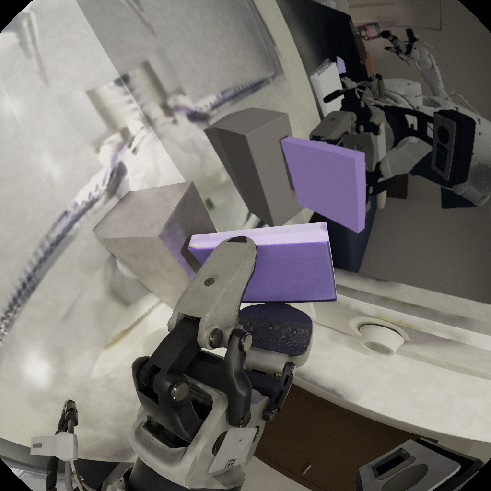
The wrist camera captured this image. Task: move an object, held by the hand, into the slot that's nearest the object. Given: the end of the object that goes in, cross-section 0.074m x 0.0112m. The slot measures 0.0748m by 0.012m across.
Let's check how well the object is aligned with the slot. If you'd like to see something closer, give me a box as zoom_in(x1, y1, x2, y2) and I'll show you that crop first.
zoom_in(140, 150, 390, 400)
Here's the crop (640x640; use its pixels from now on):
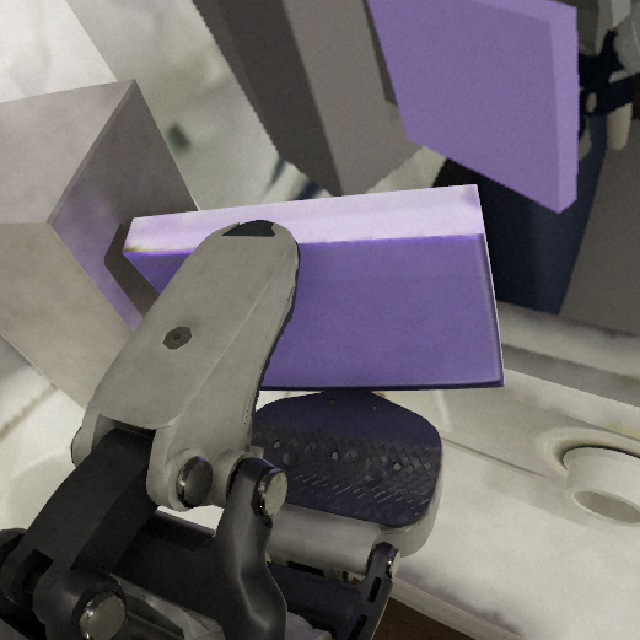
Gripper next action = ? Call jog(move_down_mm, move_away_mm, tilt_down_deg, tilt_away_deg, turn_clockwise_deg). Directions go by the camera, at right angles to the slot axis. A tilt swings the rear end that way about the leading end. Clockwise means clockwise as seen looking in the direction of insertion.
jog(3.3, -0.5, 4, 7, 2)
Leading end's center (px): (199, 317)
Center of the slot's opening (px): (170, 327)
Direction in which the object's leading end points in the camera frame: [-0.90, 0.08, 0.43]
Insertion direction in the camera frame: [-0.94, -0.01, 0.33]
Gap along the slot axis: 9 mm
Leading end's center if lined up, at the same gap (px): (197, 329)
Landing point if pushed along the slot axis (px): (172, 315)
